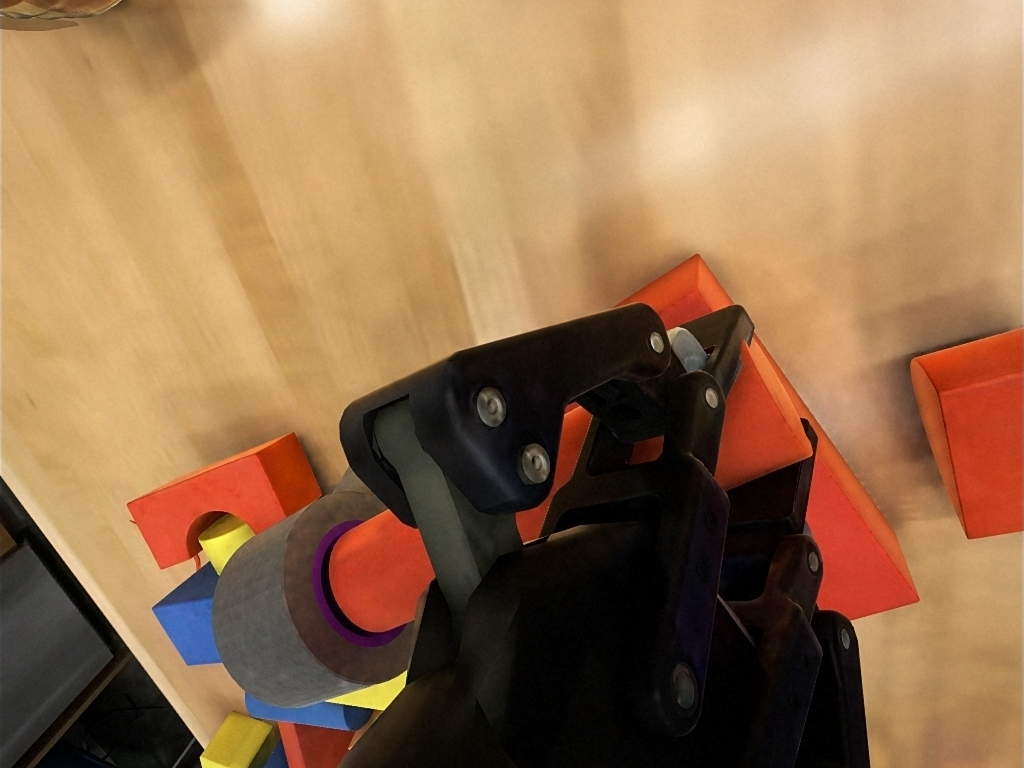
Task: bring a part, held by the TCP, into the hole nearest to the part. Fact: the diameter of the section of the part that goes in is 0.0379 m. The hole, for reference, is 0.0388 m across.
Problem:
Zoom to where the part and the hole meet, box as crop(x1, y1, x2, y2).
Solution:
crop(290, 200, 820, 730)
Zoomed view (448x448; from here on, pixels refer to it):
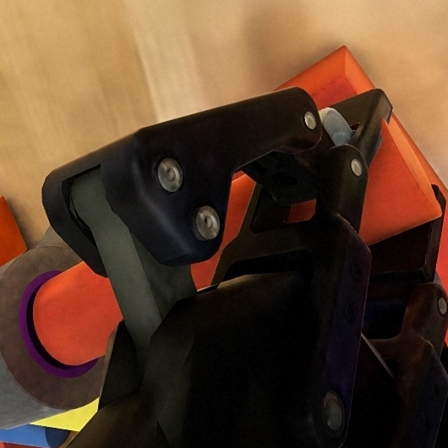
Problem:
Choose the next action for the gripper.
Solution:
Tilt the part's back end 4 degrees nearer to the camera, pivoting on its leading end. Then slide it straight in.
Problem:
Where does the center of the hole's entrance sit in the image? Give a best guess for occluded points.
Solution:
(65, 321)
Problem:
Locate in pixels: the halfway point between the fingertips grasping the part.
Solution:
(385, 152)
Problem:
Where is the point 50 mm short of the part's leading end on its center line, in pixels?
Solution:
(157, 278)
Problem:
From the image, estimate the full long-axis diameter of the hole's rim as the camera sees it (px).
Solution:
93 px
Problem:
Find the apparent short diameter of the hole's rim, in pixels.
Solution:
71 px
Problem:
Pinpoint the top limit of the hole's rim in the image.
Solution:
(49, 278)
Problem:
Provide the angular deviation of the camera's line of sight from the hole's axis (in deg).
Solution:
42 degrees
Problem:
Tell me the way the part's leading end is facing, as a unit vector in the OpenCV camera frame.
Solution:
[-0.78, 0.45, 0.43]
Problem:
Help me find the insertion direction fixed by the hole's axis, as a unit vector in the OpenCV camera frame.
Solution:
[-0.75, 0.44, 0.49]
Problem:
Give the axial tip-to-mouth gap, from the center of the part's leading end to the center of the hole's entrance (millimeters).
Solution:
2 mm
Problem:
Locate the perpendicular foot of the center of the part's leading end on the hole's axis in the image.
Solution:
(68, 320)
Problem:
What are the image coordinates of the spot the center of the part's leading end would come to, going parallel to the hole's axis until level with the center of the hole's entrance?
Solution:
(64, 321)
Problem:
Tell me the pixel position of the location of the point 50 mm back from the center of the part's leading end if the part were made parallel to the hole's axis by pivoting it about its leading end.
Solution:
(153, 282)
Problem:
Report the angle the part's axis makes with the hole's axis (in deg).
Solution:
4 degrees
